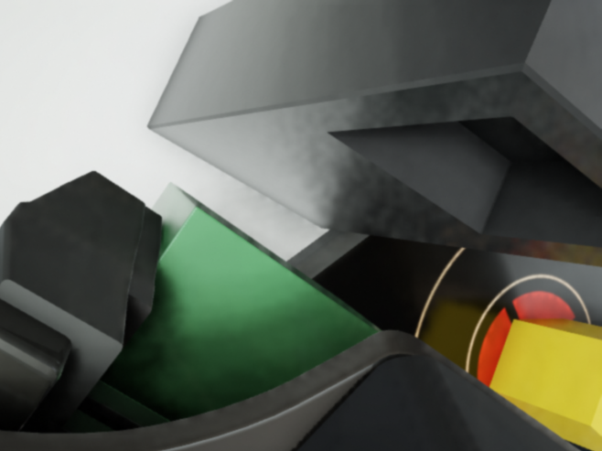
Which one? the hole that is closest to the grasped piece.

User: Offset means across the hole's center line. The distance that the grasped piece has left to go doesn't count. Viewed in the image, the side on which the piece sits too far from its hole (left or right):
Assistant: Left

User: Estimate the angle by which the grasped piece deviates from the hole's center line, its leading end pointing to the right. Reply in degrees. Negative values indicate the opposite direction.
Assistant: 12

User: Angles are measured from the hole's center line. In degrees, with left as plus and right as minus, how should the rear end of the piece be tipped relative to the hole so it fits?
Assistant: -12°

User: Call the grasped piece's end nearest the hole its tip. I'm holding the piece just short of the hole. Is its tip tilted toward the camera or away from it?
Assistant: Toward the camera.

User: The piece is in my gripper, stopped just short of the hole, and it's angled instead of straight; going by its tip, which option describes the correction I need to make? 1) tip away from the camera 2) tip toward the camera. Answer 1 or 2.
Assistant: 1

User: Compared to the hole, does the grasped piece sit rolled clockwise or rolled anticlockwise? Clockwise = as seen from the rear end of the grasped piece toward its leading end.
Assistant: Anticlockwise

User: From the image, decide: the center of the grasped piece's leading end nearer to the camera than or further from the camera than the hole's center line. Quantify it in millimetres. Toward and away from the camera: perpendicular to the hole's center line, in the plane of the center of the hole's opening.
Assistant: 7.5 mm nearer

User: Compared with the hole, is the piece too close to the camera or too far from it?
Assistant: Too close

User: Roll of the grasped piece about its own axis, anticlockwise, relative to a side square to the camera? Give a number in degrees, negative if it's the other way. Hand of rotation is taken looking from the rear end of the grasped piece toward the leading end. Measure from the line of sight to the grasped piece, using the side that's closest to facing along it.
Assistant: -18
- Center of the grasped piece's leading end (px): (284, 262)
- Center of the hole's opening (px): (492, 189)
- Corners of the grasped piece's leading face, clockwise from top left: (170, 181), (341, 299), (431, 367), (196, 205)
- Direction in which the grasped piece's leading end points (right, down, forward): [0.57, -0.82, -0.05]
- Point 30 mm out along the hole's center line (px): (417, 365)

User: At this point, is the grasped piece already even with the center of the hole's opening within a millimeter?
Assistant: No
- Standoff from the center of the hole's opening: 24.4 mm
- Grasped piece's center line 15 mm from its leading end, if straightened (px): (242, 355)
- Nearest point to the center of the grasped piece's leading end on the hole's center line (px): (431, 332)
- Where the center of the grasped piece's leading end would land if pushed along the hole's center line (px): (350, 116)
